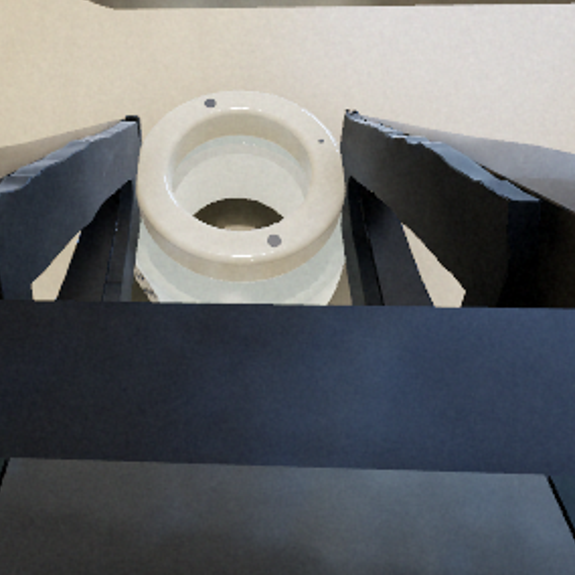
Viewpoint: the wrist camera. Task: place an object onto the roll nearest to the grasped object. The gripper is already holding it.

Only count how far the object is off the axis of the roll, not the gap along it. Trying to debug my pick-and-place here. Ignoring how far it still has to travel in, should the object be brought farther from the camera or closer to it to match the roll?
Closer
